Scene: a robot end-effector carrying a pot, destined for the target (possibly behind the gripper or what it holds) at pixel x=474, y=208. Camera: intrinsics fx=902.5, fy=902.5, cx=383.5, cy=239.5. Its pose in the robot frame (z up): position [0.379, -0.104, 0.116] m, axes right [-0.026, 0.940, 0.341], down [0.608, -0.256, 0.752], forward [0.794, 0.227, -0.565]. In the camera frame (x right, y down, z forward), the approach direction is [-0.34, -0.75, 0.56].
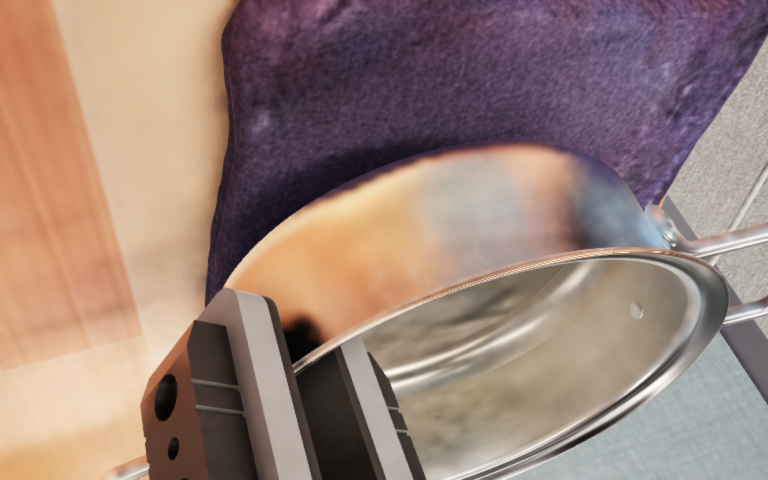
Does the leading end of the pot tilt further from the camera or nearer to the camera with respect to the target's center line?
nearer
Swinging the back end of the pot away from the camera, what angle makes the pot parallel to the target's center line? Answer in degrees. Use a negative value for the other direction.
-3
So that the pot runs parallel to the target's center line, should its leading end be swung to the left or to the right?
left
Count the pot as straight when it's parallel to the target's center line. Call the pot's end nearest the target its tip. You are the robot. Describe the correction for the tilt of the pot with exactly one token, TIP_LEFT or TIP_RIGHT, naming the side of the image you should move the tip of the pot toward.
TIP_LEFT
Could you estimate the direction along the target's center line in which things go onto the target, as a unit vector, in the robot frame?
[0.00, 0.00, -1.00]
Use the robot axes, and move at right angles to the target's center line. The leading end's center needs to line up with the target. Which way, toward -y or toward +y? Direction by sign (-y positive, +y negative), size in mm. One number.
-17
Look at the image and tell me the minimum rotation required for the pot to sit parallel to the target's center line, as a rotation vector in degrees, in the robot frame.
[-2, -3, 0]
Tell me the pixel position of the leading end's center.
(419, 275)
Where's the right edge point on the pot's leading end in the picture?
(611, 189)
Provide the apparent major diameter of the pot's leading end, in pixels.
422
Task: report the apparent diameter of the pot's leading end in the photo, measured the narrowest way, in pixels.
205
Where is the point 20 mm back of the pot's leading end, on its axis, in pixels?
(454, 363)
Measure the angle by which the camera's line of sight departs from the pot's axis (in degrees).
62
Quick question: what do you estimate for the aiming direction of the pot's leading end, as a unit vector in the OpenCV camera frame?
[-0.31, -0.79, 0.52]
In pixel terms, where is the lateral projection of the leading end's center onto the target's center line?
(497, 249)
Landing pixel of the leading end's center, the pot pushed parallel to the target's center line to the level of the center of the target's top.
(398, 232)
